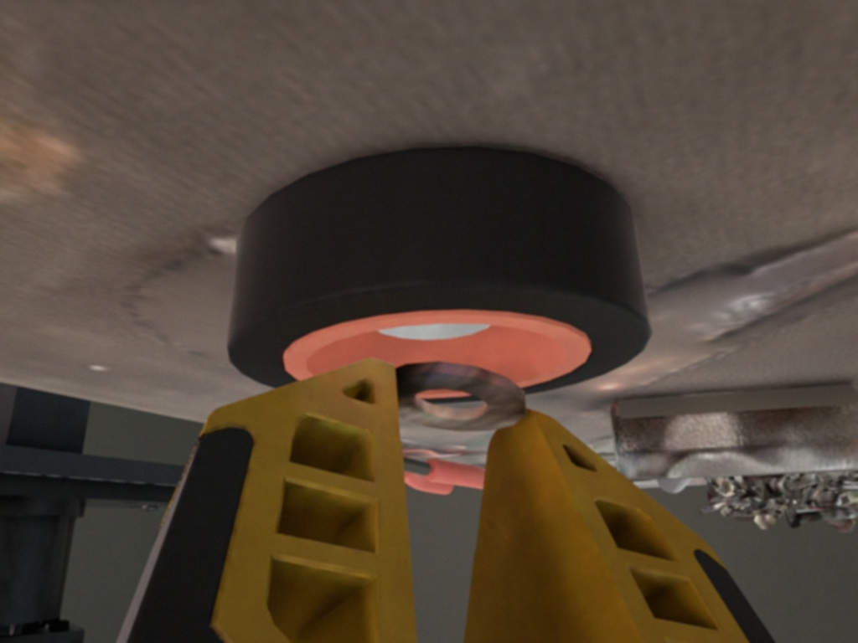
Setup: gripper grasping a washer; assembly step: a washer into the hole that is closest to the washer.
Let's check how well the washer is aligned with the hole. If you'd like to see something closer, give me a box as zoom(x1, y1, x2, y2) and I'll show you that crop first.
zoom(200, 100, 690, 590)
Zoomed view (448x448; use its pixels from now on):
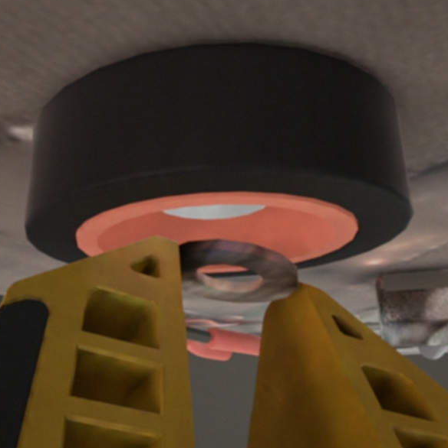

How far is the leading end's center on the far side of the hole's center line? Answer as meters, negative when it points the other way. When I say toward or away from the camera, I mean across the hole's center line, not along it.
0.005

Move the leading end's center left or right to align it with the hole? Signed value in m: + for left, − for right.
0.003

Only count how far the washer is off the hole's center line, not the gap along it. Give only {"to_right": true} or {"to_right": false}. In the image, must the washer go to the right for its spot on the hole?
{"to_right": false}

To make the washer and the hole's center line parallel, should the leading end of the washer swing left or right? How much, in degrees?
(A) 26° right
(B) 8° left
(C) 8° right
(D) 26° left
B

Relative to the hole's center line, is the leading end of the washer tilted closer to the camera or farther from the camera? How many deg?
11° farther

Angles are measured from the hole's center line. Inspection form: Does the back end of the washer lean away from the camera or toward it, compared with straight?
The back end leans 11° toward the camera.

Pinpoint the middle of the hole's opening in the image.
(213, 242)

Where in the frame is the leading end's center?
(230, 269)

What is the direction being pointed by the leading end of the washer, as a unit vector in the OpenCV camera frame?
[0.13, -0.86, 0.49]

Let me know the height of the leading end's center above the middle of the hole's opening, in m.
0.004

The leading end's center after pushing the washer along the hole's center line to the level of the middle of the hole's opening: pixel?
(229, 248)

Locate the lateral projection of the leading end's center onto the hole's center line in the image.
(214, 264)
